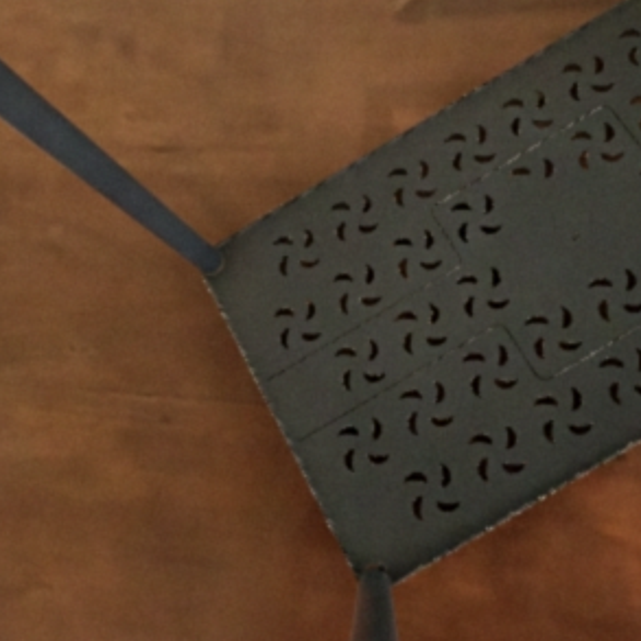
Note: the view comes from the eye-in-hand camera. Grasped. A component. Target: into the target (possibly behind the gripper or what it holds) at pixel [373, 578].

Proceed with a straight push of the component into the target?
No. Tilt the component's tail end 9 deg left, pivoting on its leading end. Shift the component 1.0 mm left and 0.7 mm toward the top of the picture. Then slide it straight in.

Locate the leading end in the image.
(374, 581)

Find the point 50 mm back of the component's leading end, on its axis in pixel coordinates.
(374, 599)

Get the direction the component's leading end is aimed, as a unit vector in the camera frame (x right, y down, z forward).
[0.00, 0.21, 0.98]

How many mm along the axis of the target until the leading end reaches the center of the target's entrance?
Unclear from nearly end-on: roughly 0 to 19 mm. A look from the side would settle it.

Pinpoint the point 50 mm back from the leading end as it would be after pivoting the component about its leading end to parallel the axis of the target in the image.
(355, 596)

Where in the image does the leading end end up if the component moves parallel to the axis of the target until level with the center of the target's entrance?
(375, 580)
